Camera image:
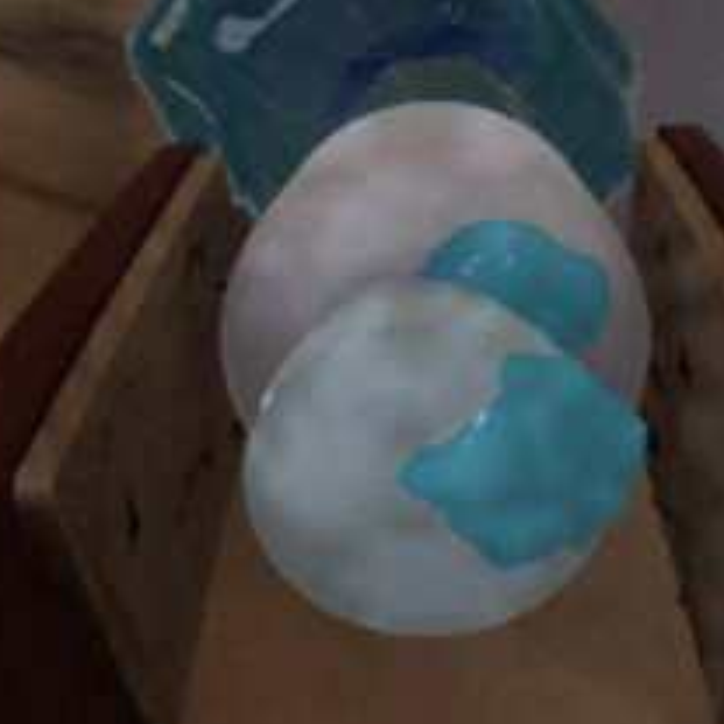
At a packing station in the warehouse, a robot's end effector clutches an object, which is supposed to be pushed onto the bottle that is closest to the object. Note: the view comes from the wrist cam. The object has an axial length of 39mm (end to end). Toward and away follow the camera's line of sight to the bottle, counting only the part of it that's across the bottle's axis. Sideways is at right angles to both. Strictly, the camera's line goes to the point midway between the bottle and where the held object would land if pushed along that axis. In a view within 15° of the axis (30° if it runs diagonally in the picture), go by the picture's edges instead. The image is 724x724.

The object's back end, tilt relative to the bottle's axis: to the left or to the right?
Left

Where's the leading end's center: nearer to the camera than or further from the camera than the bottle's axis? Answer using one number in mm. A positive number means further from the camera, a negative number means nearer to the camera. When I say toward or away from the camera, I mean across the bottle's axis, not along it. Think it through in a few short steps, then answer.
Leading end at [435, 270], bottle at [467, 199]
Gap along the axis ≈ 17.6 mm
Pushed straight on, it lands at [406, 202]
Its miss has a component of 24.6 px nearer to the camera
Scale that way ≈ 8.33 px/mm
Offset = 24.6 / 8.33 = 3.0 mm
Answer: -3.0

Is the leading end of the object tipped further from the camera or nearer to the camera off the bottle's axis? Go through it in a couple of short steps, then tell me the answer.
Leading end at [435, 270]
30 mm back along its center line: [435, 418]
If it were straight, that would be at [519, 474]
The difference has a component of 79.6 px nearer to the camera
At about 12.72 px/mm, that's 79.6 / 12.72 = 6.3 mm
Its back end leans asin(6.3 / 30) = 12° that way, so its leading end points further from the camera
Answer: Further

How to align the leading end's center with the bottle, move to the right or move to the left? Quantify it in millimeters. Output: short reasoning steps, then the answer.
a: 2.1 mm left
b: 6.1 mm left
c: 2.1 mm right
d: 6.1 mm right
Leading end at [435, 270], bottle at [467, 199]
Gap along the axis ≈ 17.6 mm
Pushed straight on, it lands at [406, 202]
Its miss has a component of 55.6 px to the left
Scale that way ≈ 9.1 px/mm
Offset = 55.6 / 9.1 = 6.1 mm
Answer: d
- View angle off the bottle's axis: 24°
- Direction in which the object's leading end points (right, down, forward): [-0.02, -0.36, 0.93]
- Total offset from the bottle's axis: 6.8 mm
